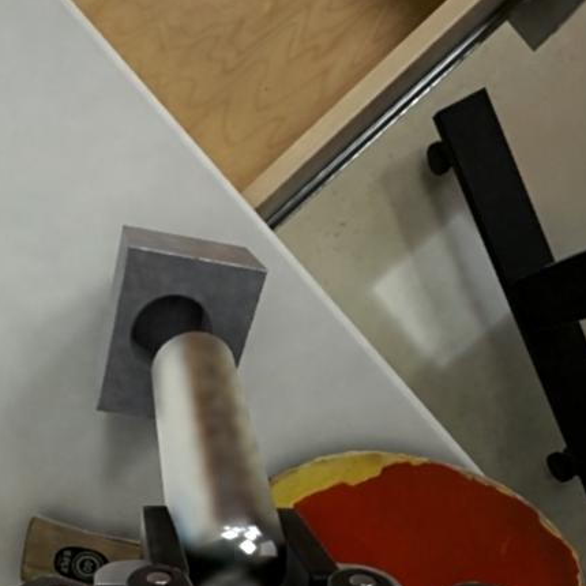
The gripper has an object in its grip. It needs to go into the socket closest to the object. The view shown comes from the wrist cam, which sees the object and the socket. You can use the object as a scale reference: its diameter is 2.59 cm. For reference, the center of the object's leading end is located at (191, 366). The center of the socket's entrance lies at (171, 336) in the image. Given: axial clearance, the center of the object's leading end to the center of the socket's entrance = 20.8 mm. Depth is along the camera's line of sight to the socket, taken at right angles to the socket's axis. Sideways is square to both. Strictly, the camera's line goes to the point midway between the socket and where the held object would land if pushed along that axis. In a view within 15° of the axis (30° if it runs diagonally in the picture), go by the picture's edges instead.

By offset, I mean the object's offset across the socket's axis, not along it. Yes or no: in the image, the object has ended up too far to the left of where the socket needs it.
No
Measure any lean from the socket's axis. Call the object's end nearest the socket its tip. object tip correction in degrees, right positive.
-4.9
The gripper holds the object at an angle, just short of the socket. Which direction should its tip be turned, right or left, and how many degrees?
Left, 4.9 degrees
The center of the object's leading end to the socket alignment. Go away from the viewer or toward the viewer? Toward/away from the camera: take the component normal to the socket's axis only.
Toward
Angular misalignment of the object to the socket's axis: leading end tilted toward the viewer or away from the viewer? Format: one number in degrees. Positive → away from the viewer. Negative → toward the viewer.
-9.2
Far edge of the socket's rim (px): (184, 373)
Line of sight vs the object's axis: 31.4°
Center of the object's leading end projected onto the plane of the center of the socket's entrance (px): (183, 345)
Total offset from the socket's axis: 5 mm
